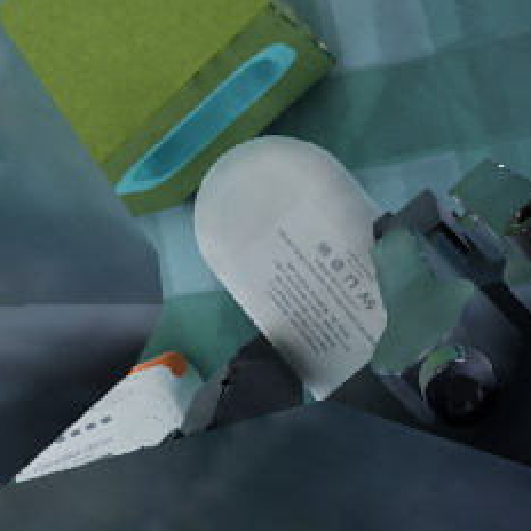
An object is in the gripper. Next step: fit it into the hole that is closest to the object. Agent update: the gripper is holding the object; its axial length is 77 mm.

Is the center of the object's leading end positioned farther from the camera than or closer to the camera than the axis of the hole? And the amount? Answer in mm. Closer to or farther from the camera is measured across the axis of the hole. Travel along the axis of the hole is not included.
Can't tell exactly from this view: somewhere between 5.0 mm closer and 7.0 mm farther. I'd look again from closer, or from another side.

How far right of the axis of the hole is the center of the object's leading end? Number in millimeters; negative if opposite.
-1.7

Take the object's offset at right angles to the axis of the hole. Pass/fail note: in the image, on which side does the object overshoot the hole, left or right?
Left

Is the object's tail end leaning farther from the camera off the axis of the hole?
no

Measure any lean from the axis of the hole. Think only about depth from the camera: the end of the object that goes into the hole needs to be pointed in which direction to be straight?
Toward the camera

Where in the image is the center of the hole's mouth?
[208, 122]

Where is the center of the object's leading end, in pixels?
[229, 158]

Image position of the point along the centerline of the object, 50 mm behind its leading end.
[370, 326]

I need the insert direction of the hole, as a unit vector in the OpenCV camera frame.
[-0.64, -0.76, 0.09]

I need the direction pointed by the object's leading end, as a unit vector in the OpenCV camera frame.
[-0.63, -0.76, 0.17]

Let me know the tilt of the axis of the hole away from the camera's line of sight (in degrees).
78°

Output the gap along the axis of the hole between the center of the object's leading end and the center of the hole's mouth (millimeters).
10.0 mm

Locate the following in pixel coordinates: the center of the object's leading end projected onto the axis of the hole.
[235, 154]

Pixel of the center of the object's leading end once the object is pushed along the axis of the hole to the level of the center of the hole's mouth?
[202, 125]

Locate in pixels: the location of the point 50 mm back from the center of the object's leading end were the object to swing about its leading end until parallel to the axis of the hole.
[369, 324]
